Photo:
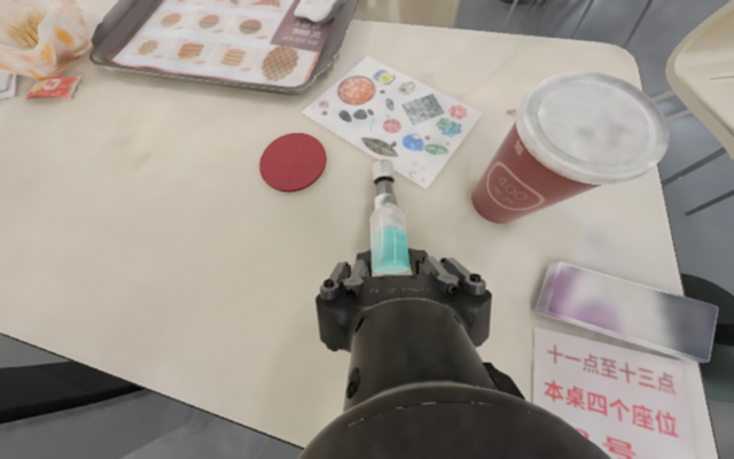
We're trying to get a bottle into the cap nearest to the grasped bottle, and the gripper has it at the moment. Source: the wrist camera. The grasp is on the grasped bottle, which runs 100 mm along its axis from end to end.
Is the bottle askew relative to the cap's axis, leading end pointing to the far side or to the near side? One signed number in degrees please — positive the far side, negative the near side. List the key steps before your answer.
If it were straight, the bottle would be seen about 61° from end-on
It's seen about 53° from end-on
Its rear end leans 61 - 53 = 8° to the near side, so its leading end points to the far side
So: 8
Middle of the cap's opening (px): [384, 181]
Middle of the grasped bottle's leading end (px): [384, 185]
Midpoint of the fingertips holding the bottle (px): [388, 250]
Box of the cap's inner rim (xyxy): [375, 176, 393, 185]
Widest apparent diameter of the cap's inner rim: 18 px
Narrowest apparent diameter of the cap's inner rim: 9 px
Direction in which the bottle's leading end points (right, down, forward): [-0.02, -0.90, 0.44]
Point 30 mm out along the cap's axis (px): [385, 204]
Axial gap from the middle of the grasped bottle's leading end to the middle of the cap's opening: 7.7 mm
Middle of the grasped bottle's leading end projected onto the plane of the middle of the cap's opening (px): [384, 179]
